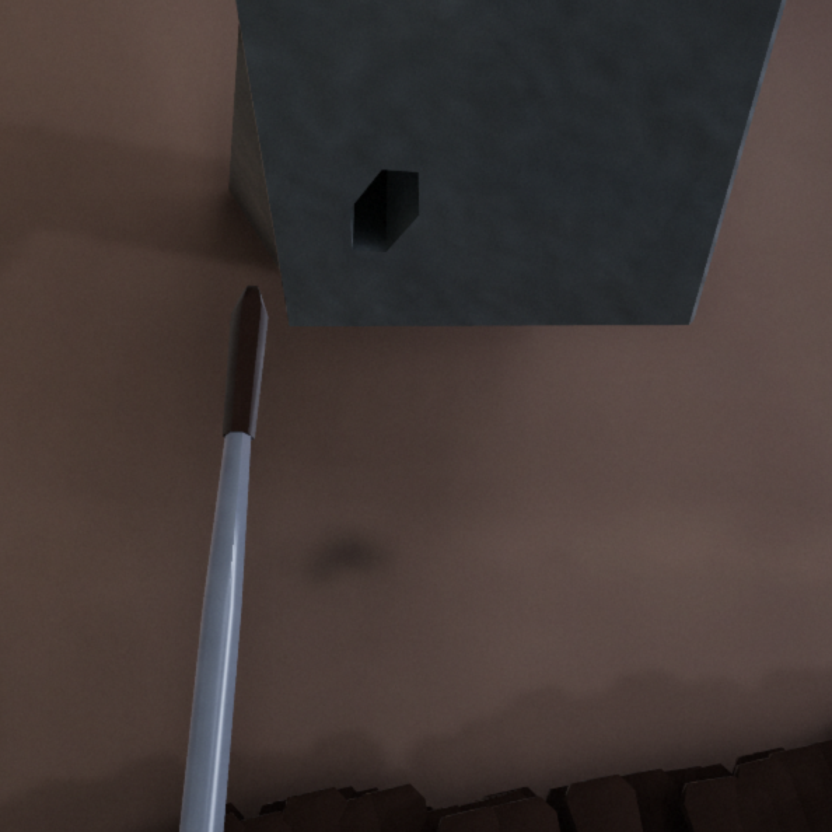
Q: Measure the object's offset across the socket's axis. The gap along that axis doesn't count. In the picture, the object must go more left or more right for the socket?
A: More right
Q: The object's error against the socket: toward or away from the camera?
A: Toward
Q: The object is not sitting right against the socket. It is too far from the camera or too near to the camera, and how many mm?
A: Too near to the camera, by 0.8 mm.
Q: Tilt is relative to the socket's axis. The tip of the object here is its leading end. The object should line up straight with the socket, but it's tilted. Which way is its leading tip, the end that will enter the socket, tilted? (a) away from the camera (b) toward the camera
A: b
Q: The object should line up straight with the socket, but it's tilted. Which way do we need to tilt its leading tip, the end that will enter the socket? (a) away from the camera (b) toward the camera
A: a
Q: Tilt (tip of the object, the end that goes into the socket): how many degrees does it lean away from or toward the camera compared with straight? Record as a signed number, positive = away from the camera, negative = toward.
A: -21°
